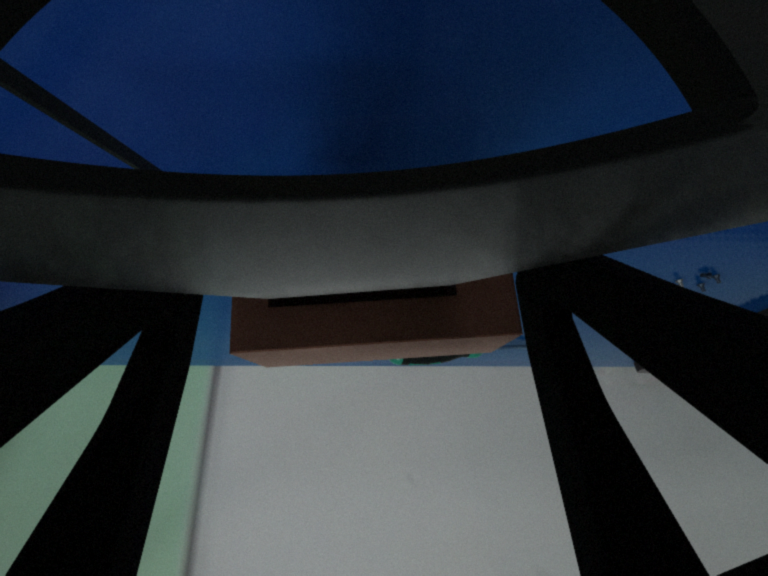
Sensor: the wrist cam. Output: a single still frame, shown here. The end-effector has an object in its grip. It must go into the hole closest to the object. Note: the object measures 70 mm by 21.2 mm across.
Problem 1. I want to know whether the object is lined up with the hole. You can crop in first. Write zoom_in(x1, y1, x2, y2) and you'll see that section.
zoom_in(160, 0, 580, 420)
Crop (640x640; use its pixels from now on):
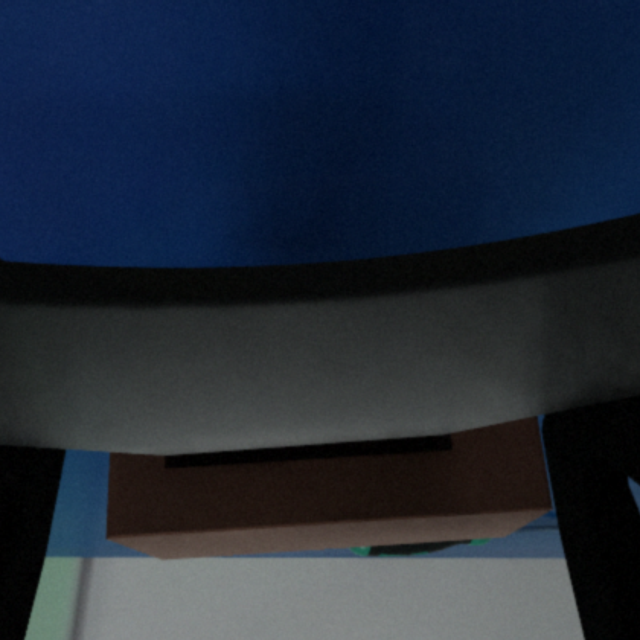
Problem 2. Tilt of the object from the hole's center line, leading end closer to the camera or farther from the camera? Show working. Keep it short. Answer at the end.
If it were straight, the object would be seen about 21° from end-on
It's seen about 6° from end-on
Its tail end leans 21 - 6 = 15° closer to the camera, so its leading end points farther from the camera
Answer: farther
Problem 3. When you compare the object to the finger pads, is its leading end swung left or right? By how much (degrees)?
0°
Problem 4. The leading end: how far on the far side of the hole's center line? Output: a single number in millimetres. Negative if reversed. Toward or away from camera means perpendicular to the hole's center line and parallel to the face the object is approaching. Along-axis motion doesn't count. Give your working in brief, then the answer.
Leading end at (303, 402), hole at (306, 411)
Gap along the axis ≈ 11.4 mm
Pushed straight in, it lands at (305, 417)
Its miss has a component of 6.1 px closer to the camera
Scale that way ≈ 3.52 px/mm
Offset = 6.1 / 3.52 = 1.7 mm
Answer: -1.7
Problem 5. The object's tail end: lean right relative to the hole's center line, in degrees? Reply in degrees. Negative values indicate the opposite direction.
+2
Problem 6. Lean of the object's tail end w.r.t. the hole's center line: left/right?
right
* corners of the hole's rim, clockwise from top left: (166, 373), (441, 356), (452, 450), (164, 468)
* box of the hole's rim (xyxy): [164, 356, 452, 468]
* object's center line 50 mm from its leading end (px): (305, 373)
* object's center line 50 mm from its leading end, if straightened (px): (284, 302)
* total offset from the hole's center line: 1.8 mm
